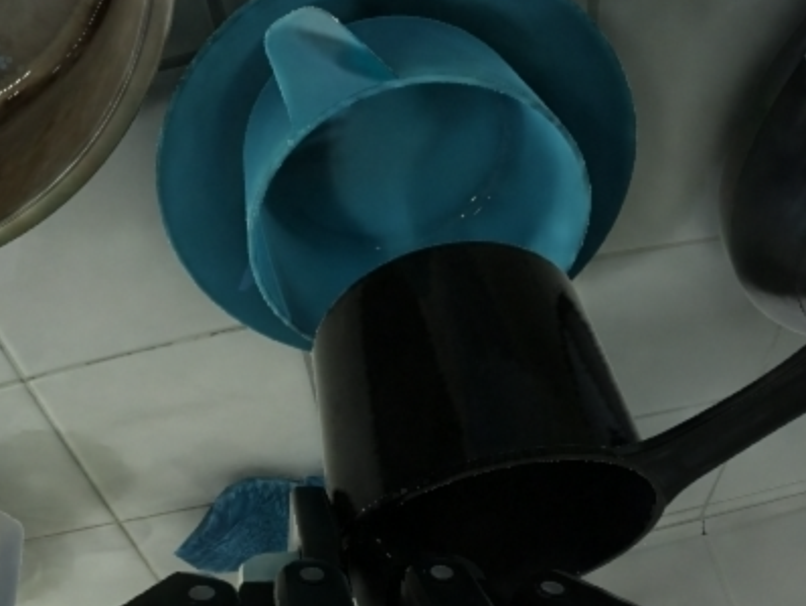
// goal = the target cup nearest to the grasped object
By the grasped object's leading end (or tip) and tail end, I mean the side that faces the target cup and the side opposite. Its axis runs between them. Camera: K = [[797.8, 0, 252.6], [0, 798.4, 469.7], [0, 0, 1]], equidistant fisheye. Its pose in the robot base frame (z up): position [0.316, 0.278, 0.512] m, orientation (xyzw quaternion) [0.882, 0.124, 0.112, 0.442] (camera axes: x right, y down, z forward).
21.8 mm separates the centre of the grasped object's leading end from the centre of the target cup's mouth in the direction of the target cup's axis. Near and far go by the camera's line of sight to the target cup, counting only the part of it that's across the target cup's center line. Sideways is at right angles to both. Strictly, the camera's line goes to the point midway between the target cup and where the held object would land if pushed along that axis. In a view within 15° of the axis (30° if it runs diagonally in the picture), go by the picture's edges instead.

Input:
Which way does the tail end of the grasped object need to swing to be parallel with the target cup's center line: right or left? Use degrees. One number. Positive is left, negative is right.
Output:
-3

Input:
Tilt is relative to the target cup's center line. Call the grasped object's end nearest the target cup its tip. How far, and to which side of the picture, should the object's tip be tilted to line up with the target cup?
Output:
3° to the left

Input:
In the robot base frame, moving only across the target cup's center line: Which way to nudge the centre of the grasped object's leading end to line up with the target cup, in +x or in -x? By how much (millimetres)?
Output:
7 mm -x

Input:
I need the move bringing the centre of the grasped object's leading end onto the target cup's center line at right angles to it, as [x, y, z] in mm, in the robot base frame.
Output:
[-6.5, 13.1, 0.0]

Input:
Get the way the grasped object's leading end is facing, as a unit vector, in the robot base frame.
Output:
[-0.02, 0.09, -1.00]

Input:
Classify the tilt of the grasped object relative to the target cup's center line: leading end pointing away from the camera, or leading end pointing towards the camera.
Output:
towards

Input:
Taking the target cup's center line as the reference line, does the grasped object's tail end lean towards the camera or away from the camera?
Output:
away

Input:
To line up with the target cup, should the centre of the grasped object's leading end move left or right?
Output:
right

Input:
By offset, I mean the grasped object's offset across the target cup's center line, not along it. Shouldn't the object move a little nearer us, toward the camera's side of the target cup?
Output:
Yes

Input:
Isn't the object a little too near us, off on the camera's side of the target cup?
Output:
No
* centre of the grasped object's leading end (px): (446, 332)
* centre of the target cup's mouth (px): (427, 236)
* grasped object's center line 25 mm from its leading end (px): (468, 412)
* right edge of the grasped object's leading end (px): (571, 294)
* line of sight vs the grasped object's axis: 52°
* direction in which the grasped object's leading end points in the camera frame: [-0.08, -0.86, 0.51]
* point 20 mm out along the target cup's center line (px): (446, 286)
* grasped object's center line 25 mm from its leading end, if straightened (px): (471, 406)
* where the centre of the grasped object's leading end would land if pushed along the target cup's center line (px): (426, 277)
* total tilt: 5°
